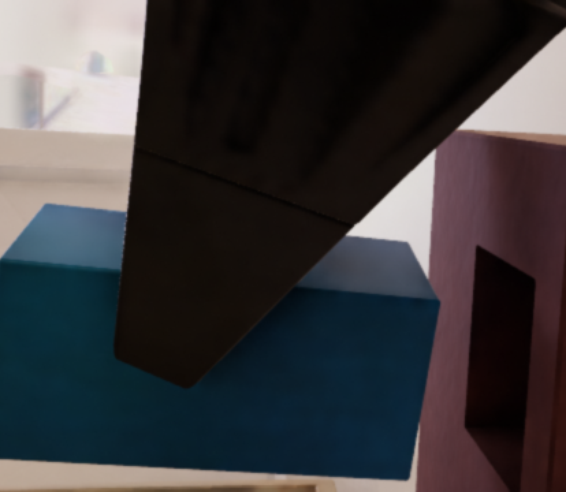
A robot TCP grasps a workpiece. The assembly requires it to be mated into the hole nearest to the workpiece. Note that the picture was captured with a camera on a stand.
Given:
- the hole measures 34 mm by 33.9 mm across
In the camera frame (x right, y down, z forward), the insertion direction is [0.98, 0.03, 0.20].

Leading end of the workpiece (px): (409,354)
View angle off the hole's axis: 74°
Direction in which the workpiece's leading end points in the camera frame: [0.97, 0.10, 0.20]
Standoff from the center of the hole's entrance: 15 mm
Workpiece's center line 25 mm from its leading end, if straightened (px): (250,353)
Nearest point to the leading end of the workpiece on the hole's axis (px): (408,362)
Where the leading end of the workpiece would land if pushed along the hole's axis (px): (497,354)

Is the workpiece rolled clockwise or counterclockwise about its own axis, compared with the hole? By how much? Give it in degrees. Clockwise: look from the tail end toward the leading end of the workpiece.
9° clockwise

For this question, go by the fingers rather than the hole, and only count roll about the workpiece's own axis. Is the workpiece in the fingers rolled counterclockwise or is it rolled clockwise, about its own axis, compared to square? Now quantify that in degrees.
3° clockwise

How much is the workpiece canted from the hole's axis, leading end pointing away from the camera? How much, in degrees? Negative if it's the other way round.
1

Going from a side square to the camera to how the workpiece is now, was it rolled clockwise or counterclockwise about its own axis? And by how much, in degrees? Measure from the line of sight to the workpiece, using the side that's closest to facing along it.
23° clockwise

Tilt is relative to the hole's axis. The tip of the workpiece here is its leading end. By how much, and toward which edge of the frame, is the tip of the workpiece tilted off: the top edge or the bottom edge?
4° toward the bottom edge
